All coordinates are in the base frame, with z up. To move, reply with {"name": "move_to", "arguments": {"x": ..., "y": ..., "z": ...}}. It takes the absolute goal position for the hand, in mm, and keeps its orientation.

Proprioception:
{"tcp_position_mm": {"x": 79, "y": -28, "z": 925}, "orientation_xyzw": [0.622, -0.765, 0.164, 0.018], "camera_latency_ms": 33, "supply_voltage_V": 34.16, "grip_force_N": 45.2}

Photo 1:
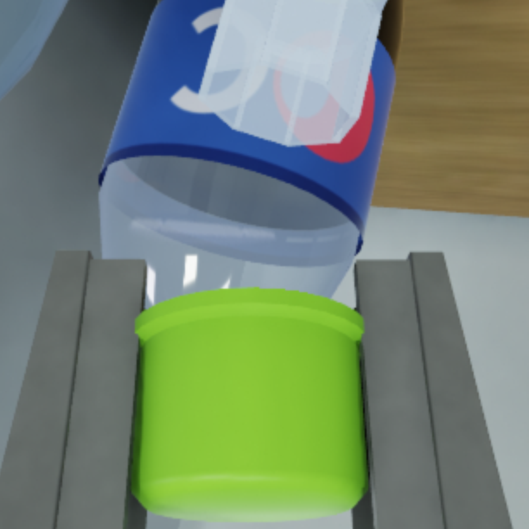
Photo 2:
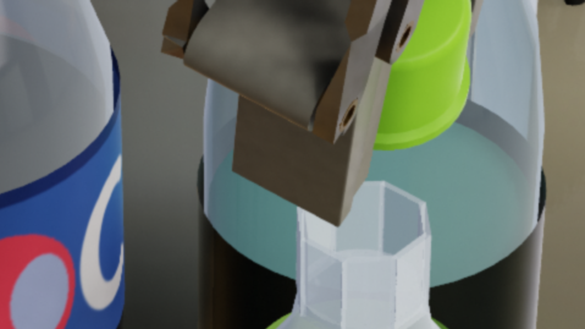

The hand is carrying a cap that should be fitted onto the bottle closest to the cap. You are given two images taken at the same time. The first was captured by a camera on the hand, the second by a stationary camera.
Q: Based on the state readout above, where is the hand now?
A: {"x": 79, "y": -28, "z": 925}

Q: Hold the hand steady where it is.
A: {"name": "move_to", "arguments": {"x": 79, "y": -28, "z": 925}}

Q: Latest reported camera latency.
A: 33 ms
